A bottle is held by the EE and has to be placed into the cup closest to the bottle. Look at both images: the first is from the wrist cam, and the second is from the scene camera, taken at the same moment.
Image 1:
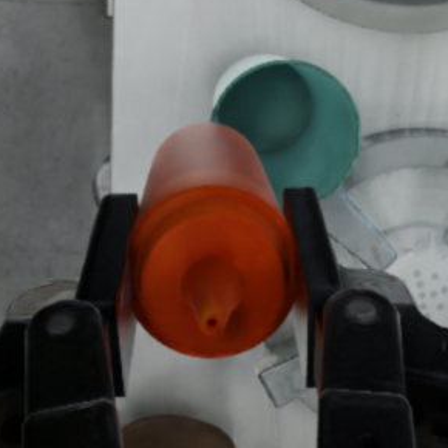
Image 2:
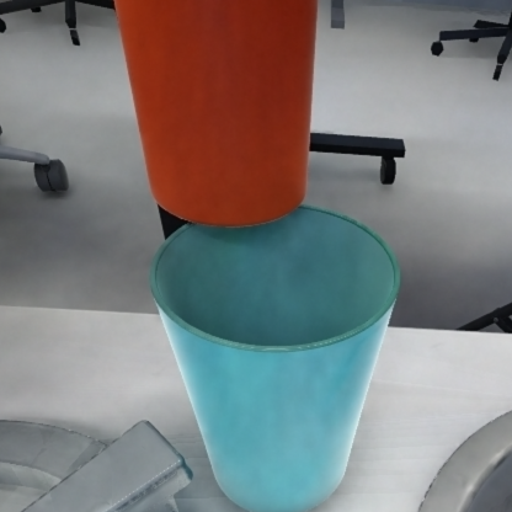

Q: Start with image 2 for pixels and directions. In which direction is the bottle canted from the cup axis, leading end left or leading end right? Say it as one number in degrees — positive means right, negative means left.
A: -1

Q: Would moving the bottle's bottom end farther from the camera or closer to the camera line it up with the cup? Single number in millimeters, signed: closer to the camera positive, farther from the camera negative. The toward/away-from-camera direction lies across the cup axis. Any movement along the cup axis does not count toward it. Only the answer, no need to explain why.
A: 25.5

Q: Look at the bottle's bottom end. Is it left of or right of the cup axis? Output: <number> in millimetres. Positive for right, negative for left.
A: -8.7

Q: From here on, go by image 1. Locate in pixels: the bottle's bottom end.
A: (206, 176)

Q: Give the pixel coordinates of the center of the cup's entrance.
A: (285, 136)

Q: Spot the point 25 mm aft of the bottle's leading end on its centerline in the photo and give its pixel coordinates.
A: (207, 197)

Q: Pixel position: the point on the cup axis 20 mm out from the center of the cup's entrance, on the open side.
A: (294, 150)

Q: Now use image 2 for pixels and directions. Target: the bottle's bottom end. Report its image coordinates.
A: (230, 190)

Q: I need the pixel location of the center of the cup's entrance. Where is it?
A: (277, 263)

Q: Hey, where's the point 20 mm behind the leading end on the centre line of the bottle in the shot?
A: (224, 92)

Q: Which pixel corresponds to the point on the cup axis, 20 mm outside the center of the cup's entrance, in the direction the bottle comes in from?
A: (276, 160)

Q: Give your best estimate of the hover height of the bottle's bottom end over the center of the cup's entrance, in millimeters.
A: 1.9

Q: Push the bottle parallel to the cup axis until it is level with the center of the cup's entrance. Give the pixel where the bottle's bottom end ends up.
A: (231, 198)

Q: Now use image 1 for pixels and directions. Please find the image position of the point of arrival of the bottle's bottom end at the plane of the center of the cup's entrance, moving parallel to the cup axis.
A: (206, 174)
